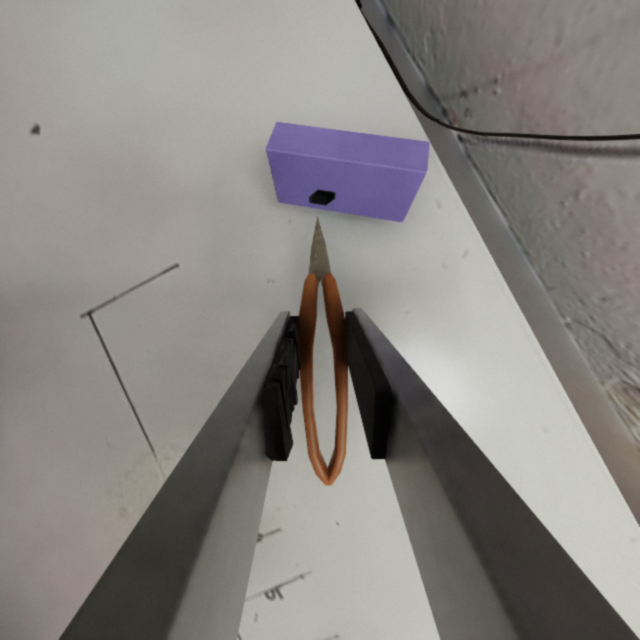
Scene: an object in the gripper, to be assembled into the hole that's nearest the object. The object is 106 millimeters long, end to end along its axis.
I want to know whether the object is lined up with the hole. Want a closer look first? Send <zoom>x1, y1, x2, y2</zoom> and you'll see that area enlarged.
<zoom>240, 150, 370, 280</zoom>
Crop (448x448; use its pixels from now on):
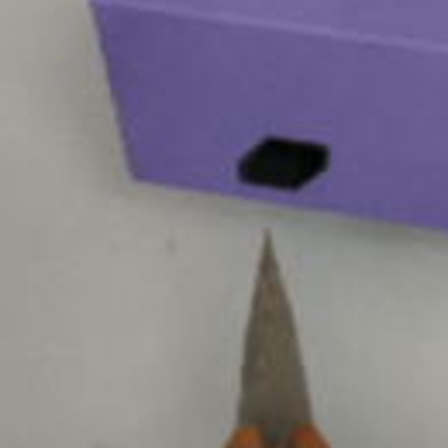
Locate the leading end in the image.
(266, 230)
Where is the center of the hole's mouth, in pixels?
(282, 164)
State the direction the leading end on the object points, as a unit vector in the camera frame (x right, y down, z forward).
[-0.04, -0.99, 0.12]
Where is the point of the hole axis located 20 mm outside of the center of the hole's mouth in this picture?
(249, 286)
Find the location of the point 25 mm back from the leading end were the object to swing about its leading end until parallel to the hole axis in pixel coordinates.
(220, 399)
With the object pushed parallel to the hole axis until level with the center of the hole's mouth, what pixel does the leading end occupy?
(286, 155)
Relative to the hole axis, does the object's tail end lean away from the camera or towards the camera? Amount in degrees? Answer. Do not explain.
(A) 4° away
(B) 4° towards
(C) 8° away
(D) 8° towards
C
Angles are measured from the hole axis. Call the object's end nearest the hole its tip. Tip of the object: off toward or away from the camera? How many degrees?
Toward, 8°
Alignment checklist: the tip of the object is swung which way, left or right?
left
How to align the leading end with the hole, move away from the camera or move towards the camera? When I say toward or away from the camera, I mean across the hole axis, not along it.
Away
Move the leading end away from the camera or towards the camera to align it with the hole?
Away
